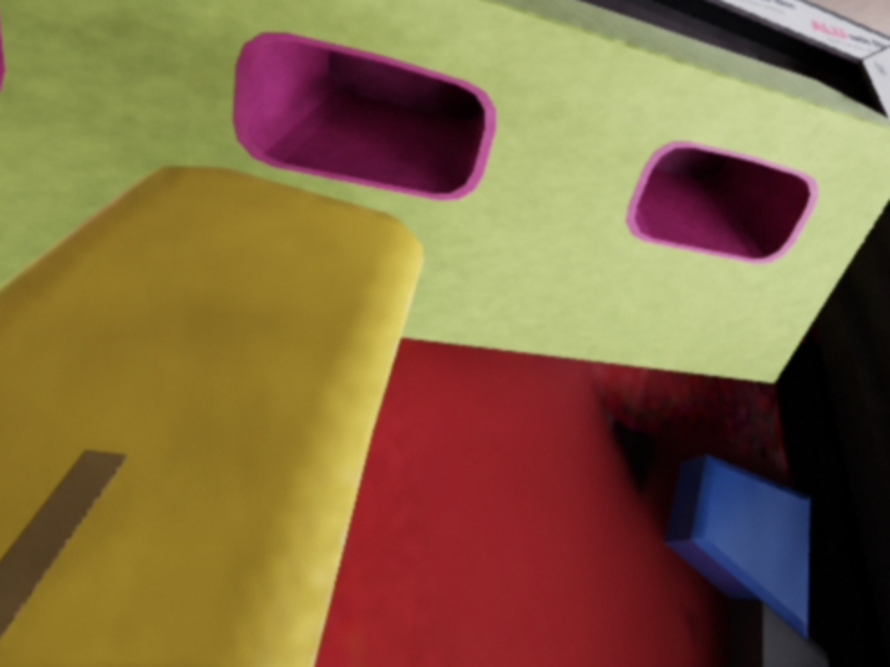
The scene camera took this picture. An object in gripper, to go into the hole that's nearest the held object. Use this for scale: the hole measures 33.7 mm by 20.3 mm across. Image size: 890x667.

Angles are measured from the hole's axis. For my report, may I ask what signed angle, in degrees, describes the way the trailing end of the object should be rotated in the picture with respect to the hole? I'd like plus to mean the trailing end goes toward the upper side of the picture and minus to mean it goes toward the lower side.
+10°

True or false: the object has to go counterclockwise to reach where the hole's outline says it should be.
True.

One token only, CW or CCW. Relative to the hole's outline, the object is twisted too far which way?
CW

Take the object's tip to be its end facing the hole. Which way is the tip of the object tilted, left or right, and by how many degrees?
Right, 6 degrees

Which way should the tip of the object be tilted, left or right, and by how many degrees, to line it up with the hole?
Left, 6 degrees

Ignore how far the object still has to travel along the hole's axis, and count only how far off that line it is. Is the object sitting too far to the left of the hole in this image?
Yes

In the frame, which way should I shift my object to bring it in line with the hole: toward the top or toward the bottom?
top

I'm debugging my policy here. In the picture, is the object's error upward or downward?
Downward
